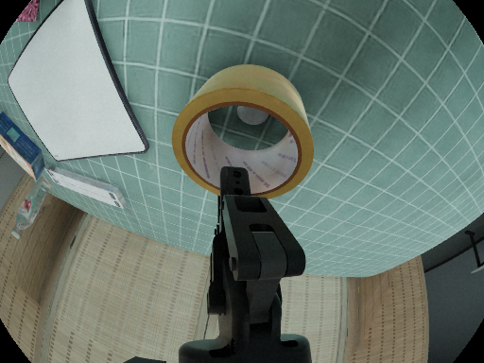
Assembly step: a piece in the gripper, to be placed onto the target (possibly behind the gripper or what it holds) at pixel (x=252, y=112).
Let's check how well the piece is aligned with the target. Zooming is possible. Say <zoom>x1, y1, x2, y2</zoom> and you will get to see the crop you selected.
<zoom>140, 10, 330, 200</zoom>
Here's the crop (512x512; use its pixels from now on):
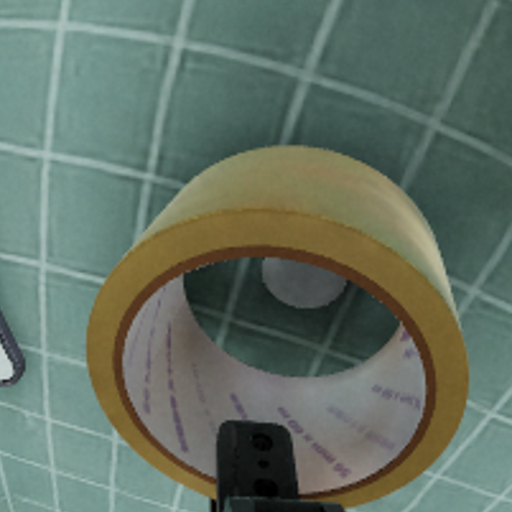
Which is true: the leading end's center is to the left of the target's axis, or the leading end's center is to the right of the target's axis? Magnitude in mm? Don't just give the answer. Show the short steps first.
Leading end at [294, 287], target at [303, 275]
Gap along the axis ≈ 8.1 mm
Pushed straight on, it lands at [297, 275]
Its miss has a component of 6.0 px left
Scale that way ≈ 3.02 px/mm
Offset = 6.0 / 3.02 = 2.0 mm
Answer: left, 2.0 mm
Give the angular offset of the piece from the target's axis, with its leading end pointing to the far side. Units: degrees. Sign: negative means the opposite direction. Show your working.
Leading end at [294, 287]
50 mm back along its center line: [272, 386]
If it were straight, that would be at [269, 390]
The difference has a component of 4.3 px to the near side
At about 2.98 px/mm, that's 4.3 / 2.98 = 1.4 mm
Its rear end leans asin(1.4 / 50) = 2° that way, so its leading end points to the far side
Answer: +2
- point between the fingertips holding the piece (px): [248, 469]
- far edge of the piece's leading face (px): [270, 394]
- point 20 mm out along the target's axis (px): [296, 307]
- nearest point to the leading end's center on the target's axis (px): [300, 287]
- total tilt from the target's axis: 2°
